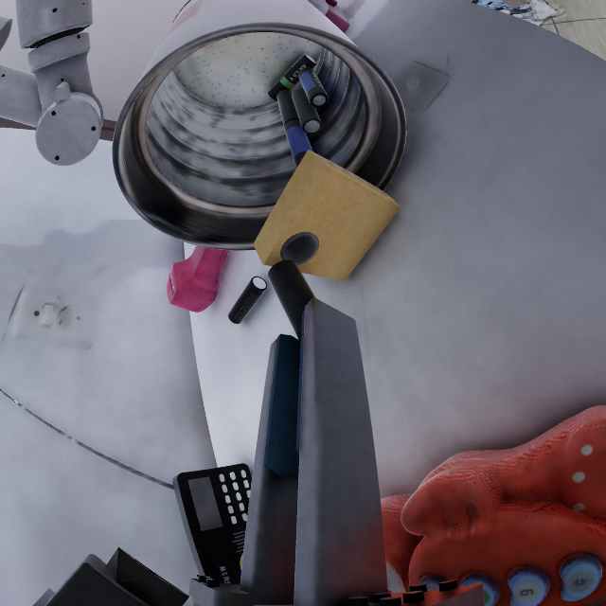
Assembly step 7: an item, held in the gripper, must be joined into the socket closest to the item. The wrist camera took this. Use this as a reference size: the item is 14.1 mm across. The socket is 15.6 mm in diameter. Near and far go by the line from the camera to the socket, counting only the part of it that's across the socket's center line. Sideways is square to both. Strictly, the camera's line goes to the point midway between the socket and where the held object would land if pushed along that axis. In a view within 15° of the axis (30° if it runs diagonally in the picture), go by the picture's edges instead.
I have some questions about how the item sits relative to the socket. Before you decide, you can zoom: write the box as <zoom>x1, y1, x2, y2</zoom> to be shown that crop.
<zoom>220, 220, 350, 350</zoom>
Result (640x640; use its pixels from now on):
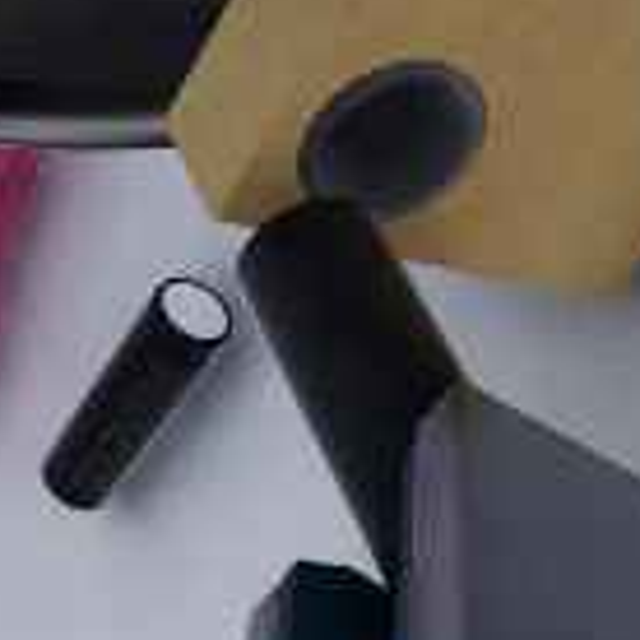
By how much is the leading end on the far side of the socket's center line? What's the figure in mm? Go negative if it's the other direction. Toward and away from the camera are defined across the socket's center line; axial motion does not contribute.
2.3
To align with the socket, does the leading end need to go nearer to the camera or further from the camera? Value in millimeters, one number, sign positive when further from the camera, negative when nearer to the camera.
-2.3
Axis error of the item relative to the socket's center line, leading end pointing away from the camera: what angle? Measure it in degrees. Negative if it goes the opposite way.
-9
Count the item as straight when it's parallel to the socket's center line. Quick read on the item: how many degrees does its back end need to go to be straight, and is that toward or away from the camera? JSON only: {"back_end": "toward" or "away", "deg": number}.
{"back_end": "toward", "deg": 9}
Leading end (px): [298, 237]
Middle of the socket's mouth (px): [394, 144]
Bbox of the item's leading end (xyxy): [230, 184, 365, 287]
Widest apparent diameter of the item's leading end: 146 px
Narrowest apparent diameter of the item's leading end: 85 px
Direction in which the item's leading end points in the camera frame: [-0.42, -0.78, 0.46]
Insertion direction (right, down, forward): [-0.38, -0.71, 0.59]
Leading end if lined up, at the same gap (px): [402, 157]
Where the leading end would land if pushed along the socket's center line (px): [291, 224]
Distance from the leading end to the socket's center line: 12.1 mm
